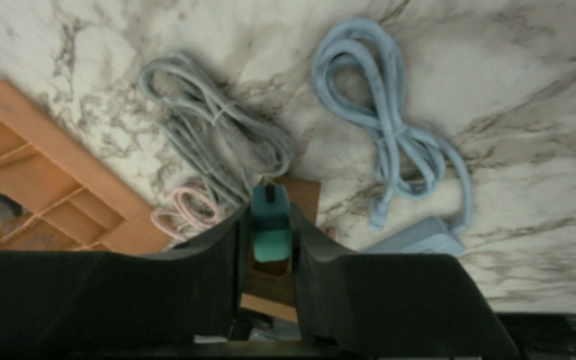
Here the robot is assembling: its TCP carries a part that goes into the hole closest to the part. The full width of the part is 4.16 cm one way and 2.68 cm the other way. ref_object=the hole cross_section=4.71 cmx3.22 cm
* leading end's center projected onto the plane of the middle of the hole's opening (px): (270, 244)
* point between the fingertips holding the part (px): (271, 201)
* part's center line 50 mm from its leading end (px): (269, 192)
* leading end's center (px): (270, 241)
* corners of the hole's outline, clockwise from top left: (264, 221), (296, 228), (284, 278), (244, 268)
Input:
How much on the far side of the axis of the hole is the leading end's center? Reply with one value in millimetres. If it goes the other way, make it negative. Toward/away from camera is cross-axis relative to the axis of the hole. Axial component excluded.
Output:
1.7
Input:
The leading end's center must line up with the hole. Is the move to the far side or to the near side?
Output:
near side
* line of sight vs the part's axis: 43 deg
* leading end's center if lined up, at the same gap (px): (273, 243)
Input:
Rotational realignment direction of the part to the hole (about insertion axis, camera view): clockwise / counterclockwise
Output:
clockwise
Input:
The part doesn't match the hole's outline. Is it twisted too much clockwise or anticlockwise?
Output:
anticlockwise
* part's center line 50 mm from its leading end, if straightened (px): (270, 198)
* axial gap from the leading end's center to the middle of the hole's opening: 4.4 mm
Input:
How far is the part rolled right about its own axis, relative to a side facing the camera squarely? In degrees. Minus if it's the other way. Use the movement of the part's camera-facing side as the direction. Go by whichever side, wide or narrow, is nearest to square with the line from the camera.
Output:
3
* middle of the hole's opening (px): (273, 246)
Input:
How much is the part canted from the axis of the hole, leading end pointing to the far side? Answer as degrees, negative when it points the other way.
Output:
-9
